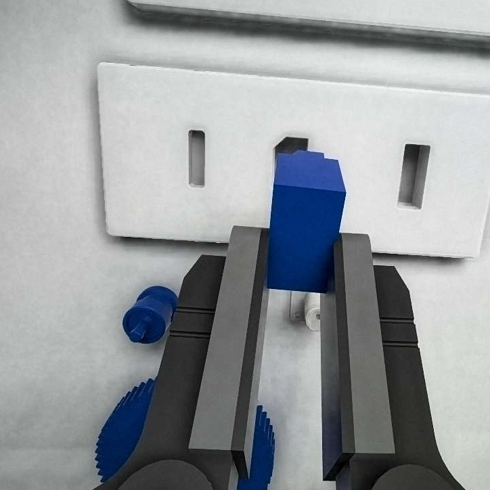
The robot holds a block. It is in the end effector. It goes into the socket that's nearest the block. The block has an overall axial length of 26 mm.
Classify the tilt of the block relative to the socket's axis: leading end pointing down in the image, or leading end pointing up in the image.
up

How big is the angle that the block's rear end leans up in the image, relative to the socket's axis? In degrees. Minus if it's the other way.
-13

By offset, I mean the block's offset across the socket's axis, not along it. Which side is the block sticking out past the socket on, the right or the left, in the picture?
right
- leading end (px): (301, 185)
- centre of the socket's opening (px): (289, 169)
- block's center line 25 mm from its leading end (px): (302, 239)
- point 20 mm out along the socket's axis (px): (286, 180)
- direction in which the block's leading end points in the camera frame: [-0.03, -0.48, 0.88]
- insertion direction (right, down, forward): [-0.03, -0.27, 0.96]

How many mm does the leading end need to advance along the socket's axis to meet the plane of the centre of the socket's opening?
Can't tell exactly from nearly end-on: probably 20 to 33 mm. A look from the side would help.
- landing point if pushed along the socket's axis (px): (301, 169)
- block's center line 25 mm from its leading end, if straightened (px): (301, 209)
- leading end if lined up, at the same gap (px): (285, 185)
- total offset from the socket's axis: 3.7 mm
